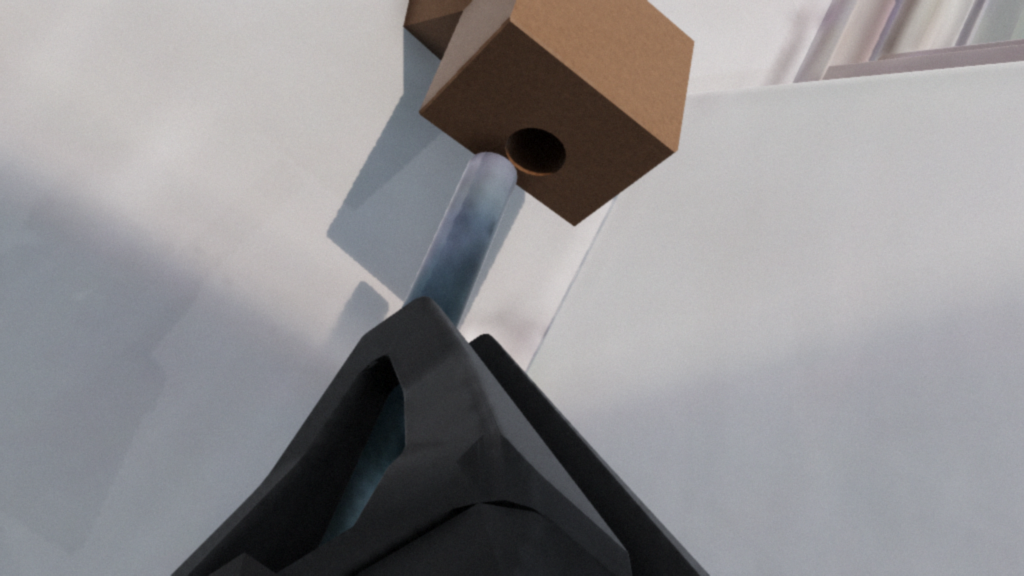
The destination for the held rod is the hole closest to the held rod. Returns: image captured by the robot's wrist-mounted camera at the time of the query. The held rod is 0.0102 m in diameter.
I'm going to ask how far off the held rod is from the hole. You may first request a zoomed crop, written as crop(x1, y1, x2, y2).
crop(430, 70, 670, 310)
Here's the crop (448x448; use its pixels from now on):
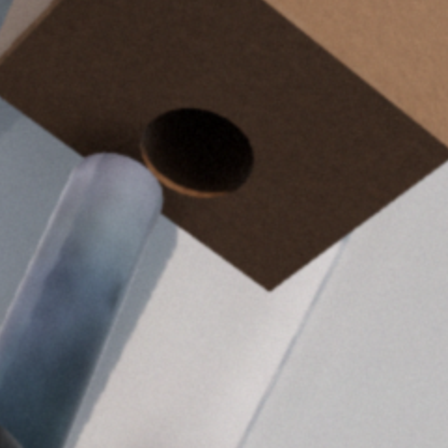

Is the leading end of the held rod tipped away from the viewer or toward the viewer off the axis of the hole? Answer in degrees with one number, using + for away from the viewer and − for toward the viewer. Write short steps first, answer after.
If it were straight, the held rod would be seen about 44° from end-on
It's seen about 46° from end-on
Its rear end leans 46 - 44 = 2° away from the viewer, so its leading end points toward the viewer
Answer: -2

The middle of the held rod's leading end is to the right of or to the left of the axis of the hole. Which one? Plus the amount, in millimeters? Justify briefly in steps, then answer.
Leading end at (119, 184), hole at (197, 153)
Gap along the axis ≈ 2.4 mm
Pushed straight in, it lands at (124, 170)
Its miss has a component of 64.4 px to the left
Scale that way ≈ 9.47 px/mm
Offset = 64.4 / 9.47 = 6.8 mm
Answer: left, 6.8 mm

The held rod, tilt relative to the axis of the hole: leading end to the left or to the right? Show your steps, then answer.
Leading end at (119, 184)
30 mm back along its center line: (29, 393)
If it were straight, that would be at (49, 392)
The difference has a component of 19.0 px to the left
At about 10.5 px/mm, that's 19.0 / 10.5 = 1.8 mm
Its rear end leans asin(1.8 / 30) = 3° that way, so its leading end points to the right
Answer: right

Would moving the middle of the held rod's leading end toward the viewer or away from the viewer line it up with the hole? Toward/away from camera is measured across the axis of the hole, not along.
toward
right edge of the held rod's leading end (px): (164, 201)
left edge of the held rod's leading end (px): (73, 167)
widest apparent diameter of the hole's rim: 116 px
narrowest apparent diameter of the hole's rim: 87 px
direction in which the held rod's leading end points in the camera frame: [0.28, -0.74, 0.61]
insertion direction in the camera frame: [0.21, -0.74, 0.64]
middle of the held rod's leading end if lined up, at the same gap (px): (192, 168)
